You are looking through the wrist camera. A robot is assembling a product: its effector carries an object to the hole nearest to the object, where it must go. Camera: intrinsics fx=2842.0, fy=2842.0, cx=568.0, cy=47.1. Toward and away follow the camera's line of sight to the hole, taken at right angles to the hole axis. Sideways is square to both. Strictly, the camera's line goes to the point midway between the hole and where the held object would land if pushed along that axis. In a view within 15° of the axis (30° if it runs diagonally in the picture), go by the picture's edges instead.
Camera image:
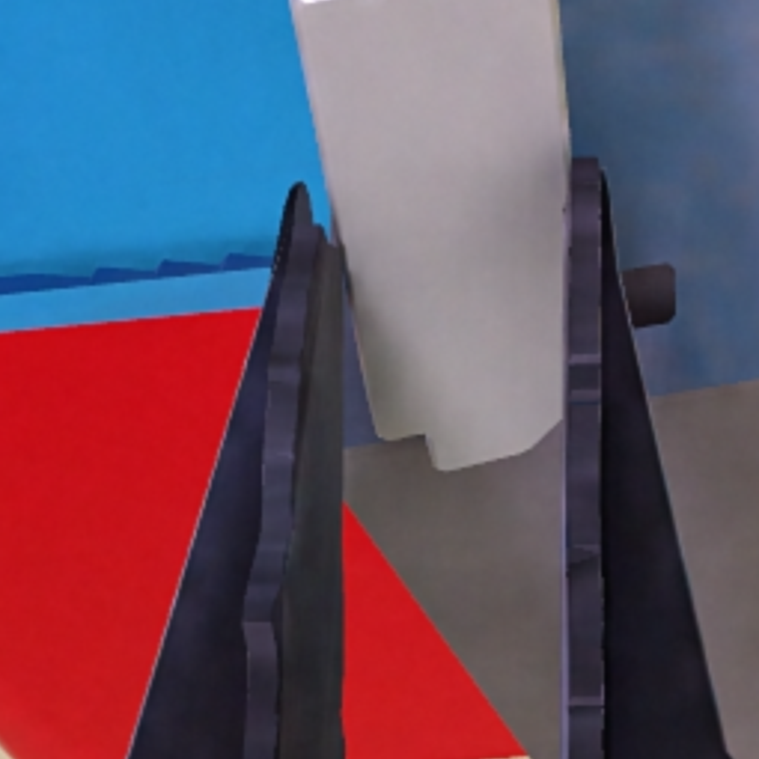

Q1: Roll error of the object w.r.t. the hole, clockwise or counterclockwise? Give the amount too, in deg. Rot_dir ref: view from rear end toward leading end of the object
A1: 14° counterclockwise
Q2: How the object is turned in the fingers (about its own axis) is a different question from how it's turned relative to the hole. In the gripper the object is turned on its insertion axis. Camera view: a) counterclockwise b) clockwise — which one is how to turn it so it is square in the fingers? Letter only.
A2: b
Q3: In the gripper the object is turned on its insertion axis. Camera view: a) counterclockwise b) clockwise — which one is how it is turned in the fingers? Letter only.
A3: a
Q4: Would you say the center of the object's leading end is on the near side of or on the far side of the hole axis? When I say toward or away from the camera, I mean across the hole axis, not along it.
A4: near side
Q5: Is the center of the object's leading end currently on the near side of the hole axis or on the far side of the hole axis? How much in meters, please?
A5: 0.007 m to the near side
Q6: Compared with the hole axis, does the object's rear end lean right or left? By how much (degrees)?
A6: 13° right
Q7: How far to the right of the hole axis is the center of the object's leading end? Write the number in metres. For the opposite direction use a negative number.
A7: -0.007
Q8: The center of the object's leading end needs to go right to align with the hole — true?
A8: yes
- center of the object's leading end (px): [488, 437]
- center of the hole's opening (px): [571, 309]
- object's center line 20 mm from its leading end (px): [455, 204]
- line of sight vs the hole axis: 38°
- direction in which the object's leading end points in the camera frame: [0.05, 0.64, 0.76]
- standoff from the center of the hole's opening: 0.004 m
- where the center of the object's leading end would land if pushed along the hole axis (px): [512, 475]
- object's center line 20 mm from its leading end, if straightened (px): [352, 219]
